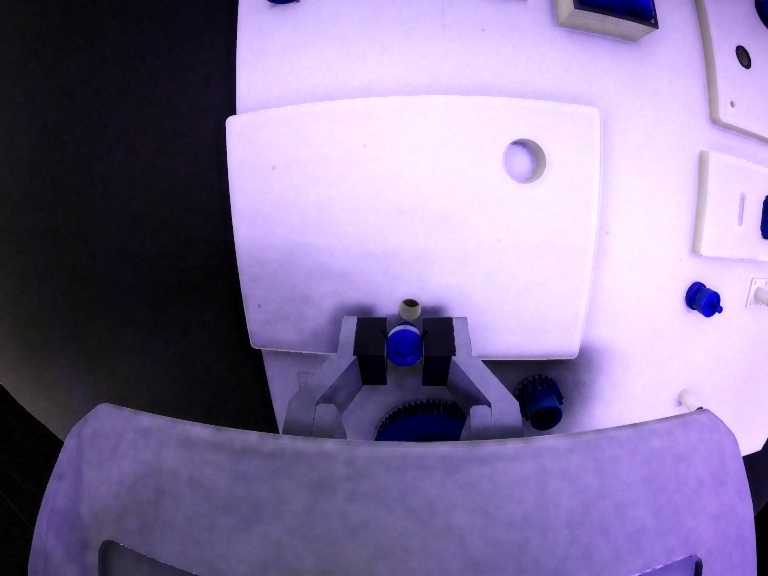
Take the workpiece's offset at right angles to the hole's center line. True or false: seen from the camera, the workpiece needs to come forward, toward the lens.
True

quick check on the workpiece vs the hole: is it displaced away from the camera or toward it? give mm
away from the camera, 8.8 mm

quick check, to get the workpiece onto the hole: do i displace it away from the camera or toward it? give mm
toward the camera, 8.8 mm

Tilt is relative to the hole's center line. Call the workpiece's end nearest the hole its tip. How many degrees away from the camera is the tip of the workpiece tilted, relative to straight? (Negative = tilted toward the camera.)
15°

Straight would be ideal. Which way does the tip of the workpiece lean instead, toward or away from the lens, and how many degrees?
Away from the lens, 15°

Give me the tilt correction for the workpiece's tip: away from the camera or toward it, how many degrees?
Toward the camera, 15°
